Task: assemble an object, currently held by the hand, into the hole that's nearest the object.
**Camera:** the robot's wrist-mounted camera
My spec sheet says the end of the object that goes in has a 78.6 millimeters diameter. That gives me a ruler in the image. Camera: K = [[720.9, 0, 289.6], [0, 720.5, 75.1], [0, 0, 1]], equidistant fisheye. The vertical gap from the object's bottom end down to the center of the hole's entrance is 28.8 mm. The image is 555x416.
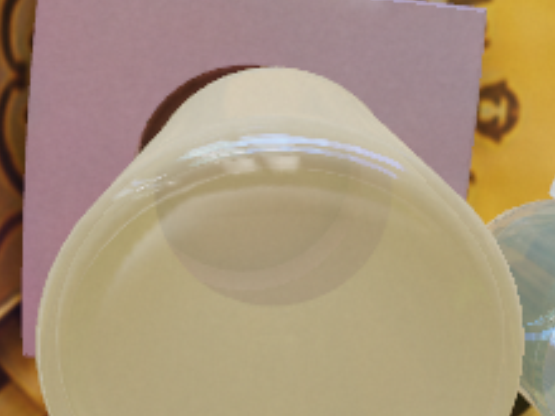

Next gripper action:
Tilt the object's rear end 5° to the right, pivoting on its leading end. Move the object 6.5 mm to the left and 1.4 mm toward the bottom of the picture. Then slide it straight in.
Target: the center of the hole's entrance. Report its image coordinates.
(247, 180)
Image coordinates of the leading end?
(273, 194)
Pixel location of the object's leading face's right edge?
(399, 192)
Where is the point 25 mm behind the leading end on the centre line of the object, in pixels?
(274, 212)
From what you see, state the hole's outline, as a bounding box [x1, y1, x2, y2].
[132, 65, 361, 289]
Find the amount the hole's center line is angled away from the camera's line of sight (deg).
12
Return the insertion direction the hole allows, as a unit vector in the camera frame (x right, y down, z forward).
[-0.11, -0.05, 0.99]
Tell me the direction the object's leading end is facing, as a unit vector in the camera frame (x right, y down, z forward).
[-0.03, -0.05, 1.00]
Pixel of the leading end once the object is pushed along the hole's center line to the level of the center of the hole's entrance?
(266, 176)
